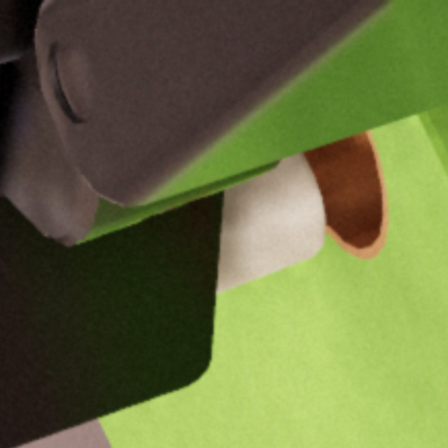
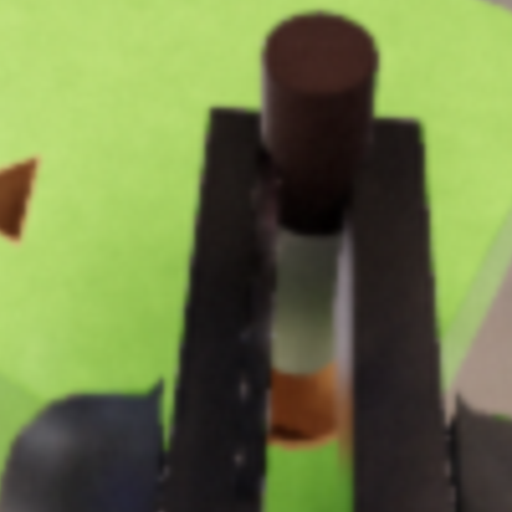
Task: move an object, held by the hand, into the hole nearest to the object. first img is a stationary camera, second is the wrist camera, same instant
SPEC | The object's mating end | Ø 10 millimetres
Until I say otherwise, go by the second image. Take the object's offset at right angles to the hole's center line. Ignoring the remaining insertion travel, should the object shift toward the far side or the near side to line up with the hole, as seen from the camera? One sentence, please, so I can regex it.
It should shift toward the near side.

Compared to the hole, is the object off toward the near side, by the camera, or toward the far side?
Toward the far side, 2.9 mm.

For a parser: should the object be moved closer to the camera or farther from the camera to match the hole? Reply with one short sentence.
It should be moved closer to the camera.
